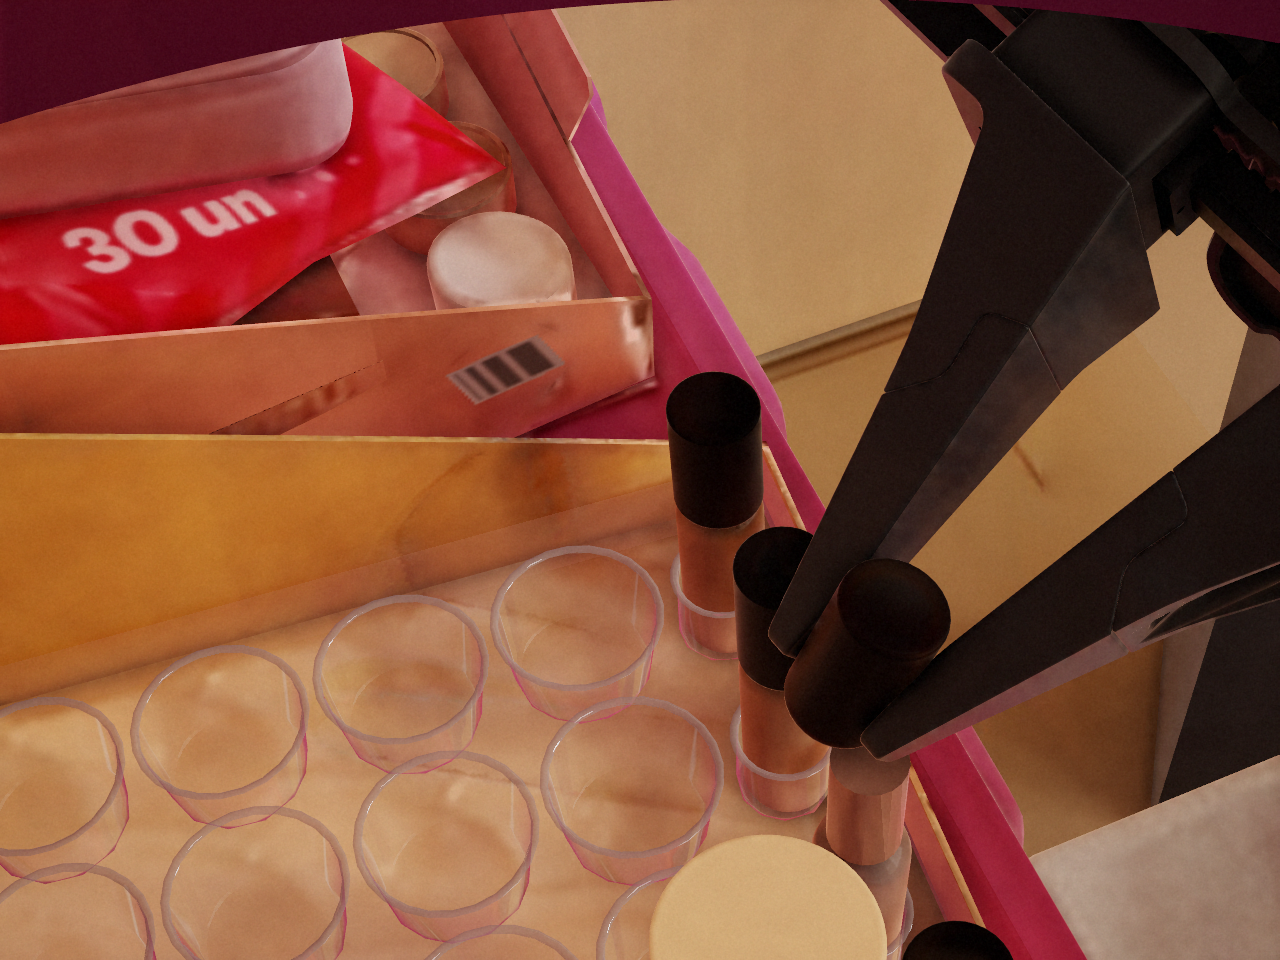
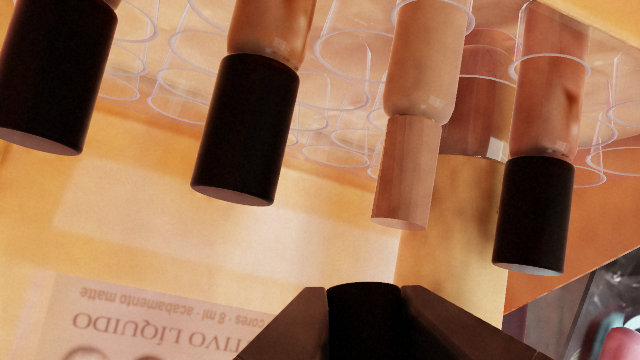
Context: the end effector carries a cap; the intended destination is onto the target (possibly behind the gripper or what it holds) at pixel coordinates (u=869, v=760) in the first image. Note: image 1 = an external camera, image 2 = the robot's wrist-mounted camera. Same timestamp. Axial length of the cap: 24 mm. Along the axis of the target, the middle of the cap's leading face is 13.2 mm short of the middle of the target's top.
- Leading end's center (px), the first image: x=835, y=700
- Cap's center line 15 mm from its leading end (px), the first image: x=872, y=644
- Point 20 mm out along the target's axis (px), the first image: x=876, y=682
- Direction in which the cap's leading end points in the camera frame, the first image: [-0.23, 0.56, 0.79]
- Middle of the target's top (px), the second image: x=397, y=224
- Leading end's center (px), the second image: x=362, y=289
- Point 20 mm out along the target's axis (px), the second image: x=380, y=330
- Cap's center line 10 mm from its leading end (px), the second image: x=365, y=343
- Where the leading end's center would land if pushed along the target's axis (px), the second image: x=374, y=222
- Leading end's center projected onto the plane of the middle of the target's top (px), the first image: x=833, y=751
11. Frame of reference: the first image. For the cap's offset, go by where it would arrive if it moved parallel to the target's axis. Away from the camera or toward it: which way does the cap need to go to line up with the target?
toward
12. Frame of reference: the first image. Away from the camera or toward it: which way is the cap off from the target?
away
